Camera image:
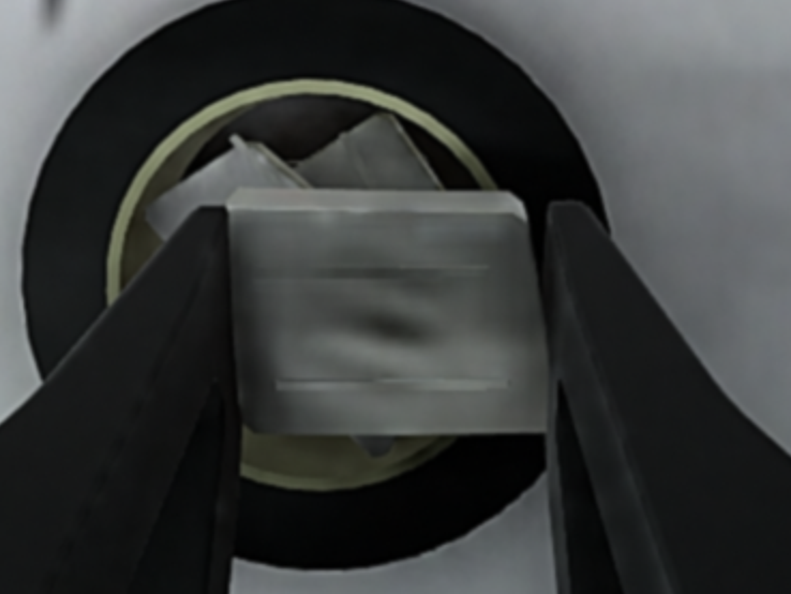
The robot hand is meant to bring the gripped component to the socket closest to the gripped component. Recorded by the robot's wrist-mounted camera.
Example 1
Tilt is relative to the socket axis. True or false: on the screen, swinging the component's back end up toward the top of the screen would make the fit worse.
False

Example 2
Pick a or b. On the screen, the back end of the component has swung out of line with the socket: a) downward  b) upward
a

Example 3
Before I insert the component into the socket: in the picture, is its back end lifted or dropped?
Dropped

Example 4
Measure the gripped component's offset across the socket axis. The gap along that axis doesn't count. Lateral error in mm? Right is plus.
7.7 mm

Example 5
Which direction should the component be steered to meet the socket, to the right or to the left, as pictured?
It should be steered to the left.

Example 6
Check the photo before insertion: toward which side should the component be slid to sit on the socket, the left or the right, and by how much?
The left, 7.7 mm
